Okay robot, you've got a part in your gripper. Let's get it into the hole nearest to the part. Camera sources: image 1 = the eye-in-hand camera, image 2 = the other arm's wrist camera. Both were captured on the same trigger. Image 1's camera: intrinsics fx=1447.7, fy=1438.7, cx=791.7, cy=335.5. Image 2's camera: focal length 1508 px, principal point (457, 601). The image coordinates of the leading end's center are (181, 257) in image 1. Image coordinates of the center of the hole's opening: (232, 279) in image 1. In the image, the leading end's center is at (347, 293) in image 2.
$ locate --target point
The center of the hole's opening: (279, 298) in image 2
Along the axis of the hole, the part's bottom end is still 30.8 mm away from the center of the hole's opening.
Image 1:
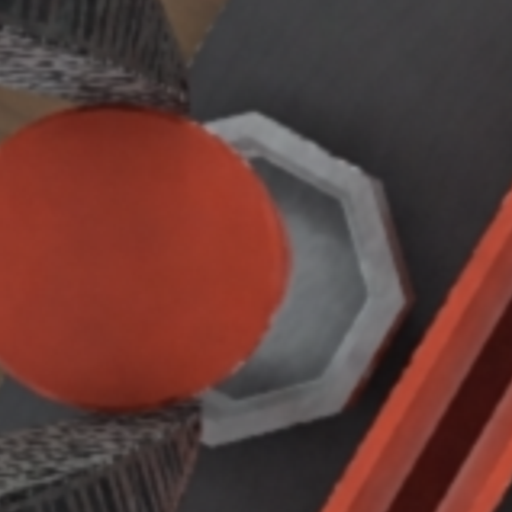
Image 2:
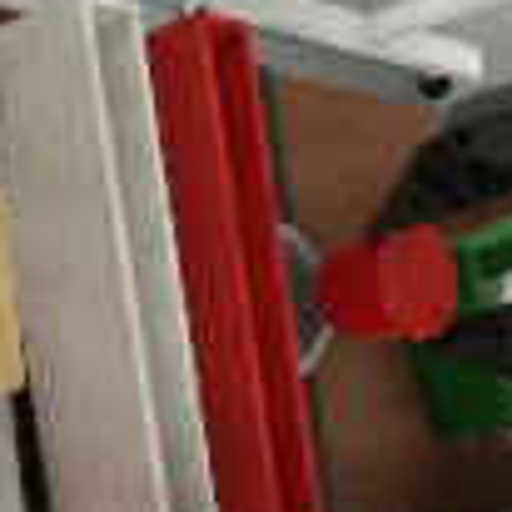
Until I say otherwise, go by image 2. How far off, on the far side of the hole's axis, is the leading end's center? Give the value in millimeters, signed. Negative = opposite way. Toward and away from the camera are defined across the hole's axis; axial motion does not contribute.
1.8
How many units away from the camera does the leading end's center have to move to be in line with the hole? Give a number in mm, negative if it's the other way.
-1.8
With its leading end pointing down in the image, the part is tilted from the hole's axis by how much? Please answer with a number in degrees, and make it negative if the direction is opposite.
-1
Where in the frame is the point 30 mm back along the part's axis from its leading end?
(412, 279)
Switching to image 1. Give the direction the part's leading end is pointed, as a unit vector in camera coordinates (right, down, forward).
[-0.17, -0.06, 0.98]
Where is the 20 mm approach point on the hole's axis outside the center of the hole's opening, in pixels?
(203, 281)
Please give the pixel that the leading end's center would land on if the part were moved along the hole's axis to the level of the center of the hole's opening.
(230, 256)
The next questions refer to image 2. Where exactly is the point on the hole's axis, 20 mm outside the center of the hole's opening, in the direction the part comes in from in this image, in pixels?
(319, 289)
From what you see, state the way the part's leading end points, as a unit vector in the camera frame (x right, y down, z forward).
[-0.77, 0.02, 0.64]
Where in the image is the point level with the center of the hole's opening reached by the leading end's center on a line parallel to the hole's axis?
(285, 307)
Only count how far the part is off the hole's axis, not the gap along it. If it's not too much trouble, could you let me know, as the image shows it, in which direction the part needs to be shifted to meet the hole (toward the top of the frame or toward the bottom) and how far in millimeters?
Toward the top of the frame, 3.5 mm
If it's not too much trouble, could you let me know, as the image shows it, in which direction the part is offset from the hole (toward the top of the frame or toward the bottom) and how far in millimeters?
Toward the bottom of the frame, 3.5 mm
